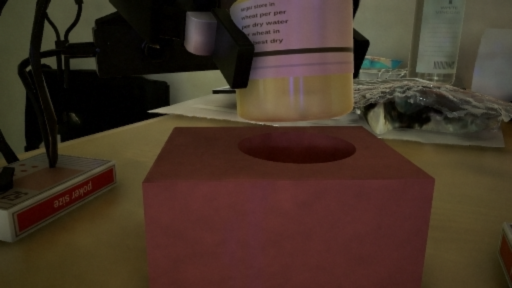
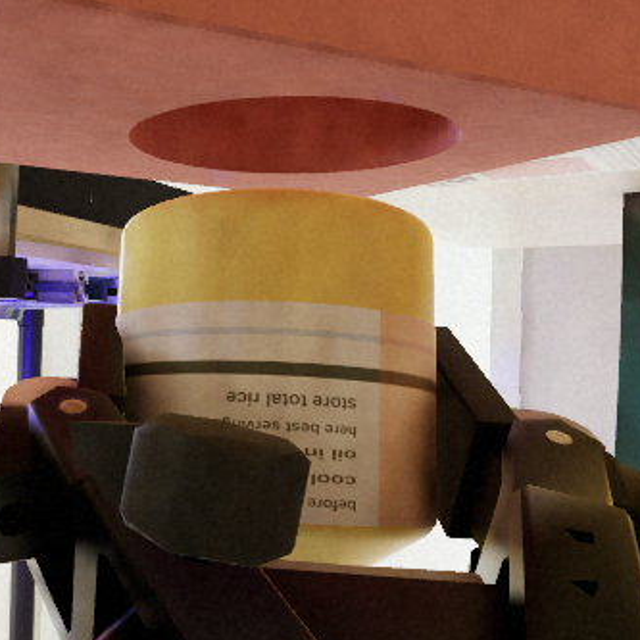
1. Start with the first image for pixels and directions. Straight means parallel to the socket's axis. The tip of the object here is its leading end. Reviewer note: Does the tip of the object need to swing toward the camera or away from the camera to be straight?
The tip needs to swing 5.6° away from the camera.
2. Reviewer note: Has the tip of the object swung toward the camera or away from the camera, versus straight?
The tip has swung 5.6° toward the camera.
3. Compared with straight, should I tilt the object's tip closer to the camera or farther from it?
Farther from the camera.
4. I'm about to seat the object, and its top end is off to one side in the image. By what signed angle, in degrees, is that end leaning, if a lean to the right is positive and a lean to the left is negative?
-4.5°
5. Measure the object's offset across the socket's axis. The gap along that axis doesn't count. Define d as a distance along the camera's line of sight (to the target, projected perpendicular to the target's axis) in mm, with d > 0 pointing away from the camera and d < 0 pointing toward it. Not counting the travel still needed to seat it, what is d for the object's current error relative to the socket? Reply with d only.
-2.3
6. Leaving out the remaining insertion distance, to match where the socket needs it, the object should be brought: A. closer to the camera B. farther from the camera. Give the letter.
B
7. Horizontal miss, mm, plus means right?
-1.2 mm
